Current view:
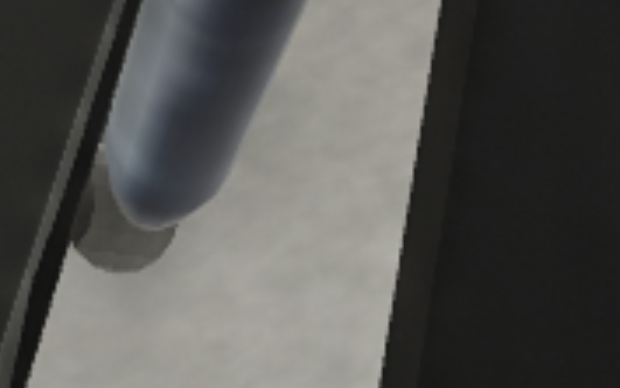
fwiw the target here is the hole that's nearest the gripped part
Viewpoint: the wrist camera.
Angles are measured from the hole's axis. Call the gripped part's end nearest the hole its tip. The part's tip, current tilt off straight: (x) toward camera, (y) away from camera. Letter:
y

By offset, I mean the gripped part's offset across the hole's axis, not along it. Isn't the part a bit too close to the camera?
No

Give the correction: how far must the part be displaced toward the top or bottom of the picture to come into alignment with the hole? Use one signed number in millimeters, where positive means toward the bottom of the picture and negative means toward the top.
+1 mm

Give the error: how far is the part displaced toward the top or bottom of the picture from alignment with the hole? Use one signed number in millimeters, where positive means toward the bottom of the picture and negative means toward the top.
-1 mm

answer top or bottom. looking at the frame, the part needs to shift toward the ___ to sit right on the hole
bottom

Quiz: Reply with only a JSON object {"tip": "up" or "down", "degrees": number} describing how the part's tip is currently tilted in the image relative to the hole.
{"tip": "down", "degrees": 18}

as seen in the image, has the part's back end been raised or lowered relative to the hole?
it's been raised.
